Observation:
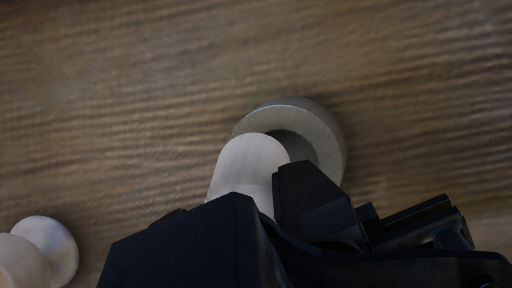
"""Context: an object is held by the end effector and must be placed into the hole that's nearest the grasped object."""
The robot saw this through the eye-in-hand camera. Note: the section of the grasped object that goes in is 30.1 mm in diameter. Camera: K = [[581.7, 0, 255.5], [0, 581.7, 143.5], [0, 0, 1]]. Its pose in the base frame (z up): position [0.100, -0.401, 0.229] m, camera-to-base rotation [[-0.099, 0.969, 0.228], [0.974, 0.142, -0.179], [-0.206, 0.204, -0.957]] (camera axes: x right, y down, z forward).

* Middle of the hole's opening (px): [281, 165]
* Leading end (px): [253, 168]
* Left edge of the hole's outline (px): [245, 163]
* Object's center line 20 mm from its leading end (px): [253, 183]
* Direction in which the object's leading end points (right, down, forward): [0.01, -0.23, 0.97]
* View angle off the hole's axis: 17°
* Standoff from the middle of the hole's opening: 17.0 mm
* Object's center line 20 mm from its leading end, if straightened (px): [242, 182]
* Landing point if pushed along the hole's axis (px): [262, 159]
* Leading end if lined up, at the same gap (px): [274, 175]

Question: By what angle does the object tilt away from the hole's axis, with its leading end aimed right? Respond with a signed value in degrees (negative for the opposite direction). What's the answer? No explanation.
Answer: -11

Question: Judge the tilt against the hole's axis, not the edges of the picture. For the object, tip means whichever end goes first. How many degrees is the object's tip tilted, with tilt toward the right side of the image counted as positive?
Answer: -11°

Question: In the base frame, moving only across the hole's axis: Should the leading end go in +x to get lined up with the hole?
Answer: Yes

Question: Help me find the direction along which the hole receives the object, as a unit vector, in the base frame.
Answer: [0.00, 0.00, -1.00]

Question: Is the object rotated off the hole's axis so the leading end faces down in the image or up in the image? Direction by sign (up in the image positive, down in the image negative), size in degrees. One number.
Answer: 1

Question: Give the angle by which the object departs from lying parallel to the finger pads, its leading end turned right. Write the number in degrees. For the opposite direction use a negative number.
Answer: 0

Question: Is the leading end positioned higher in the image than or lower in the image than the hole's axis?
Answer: Higher

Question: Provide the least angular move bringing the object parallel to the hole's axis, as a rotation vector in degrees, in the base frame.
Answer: [11, 0, 0]
